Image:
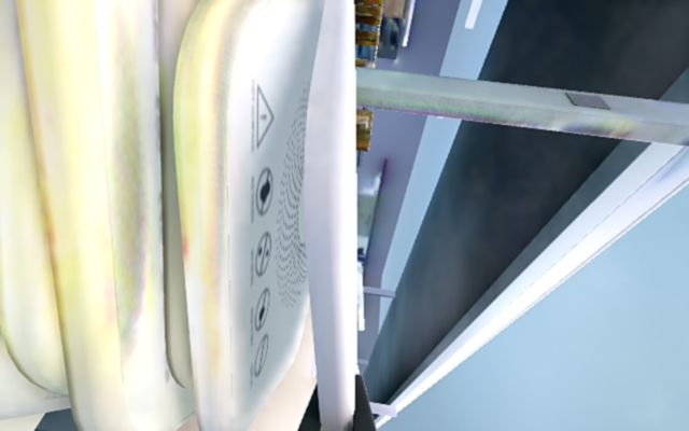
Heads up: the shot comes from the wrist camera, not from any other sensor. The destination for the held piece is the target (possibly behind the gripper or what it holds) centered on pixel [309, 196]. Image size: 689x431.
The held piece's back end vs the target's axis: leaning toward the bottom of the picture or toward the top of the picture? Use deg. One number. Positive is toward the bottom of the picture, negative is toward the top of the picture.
-8
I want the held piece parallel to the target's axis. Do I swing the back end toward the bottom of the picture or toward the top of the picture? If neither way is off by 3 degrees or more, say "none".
Down
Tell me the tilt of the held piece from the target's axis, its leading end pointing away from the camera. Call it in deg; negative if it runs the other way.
-1
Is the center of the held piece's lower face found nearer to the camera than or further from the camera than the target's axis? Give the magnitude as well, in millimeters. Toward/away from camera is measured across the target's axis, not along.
Unclear from this view: somewhere between 9.0 mm nearer and 8.0 mm further. I'd look again from closer, or from another side.
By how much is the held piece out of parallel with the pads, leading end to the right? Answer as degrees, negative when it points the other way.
-90
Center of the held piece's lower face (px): (340,223)
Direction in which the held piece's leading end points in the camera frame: [-1.00, 0.01, 0.05]
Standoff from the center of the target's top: 22.6 mm
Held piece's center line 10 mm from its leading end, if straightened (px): (355,225)
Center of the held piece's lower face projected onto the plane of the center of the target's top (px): (306,219)
